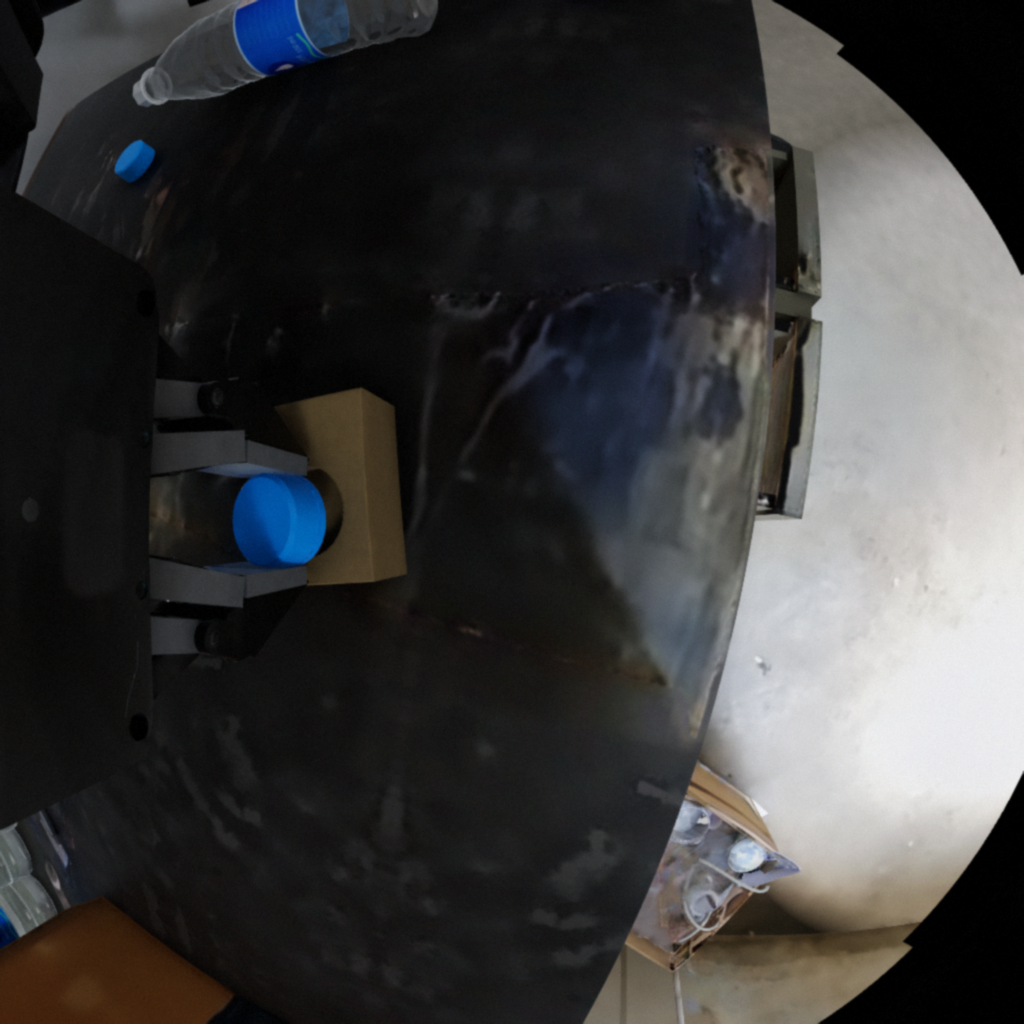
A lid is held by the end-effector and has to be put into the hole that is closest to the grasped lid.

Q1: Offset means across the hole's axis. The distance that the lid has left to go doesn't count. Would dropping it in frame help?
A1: No
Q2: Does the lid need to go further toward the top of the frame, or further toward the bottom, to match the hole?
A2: Further toward the top
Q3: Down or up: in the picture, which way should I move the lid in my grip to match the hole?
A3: up
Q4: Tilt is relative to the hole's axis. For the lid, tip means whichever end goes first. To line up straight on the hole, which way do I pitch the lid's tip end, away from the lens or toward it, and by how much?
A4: Away from the lens, 8°
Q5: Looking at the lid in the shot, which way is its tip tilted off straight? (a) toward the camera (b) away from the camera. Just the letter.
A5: a
